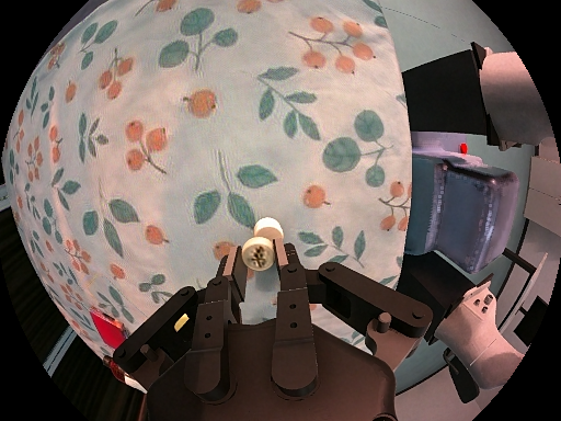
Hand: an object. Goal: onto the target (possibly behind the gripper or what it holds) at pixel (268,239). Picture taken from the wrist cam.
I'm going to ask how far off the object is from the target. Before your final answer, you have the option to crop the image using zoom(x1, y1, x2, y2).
zoom(200, 200, 310, 310)
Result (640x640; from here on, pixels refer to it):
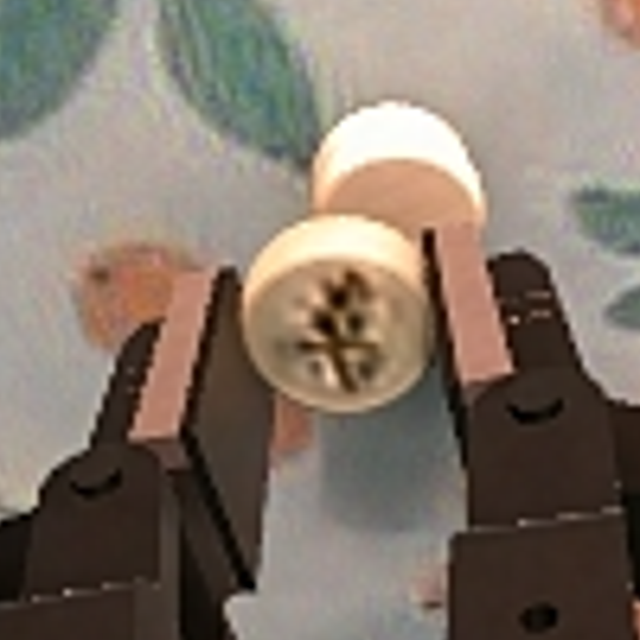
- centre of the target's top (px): (398, 229)
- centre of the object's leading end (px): (342, 297)
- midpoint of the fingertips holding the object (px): (343, 341)
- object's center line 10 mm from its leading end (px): (341, 337)
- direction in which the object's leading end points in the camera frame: [-0.08, -0.29, 0.95]
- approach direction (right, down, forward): [-0.09, -0.32, 0.94]
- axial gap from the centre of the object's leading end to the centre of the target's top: 16.2 mm
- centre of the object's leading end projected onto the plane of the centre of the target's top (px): (343, 238)
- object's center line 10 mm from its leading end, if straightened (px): (341, 339)
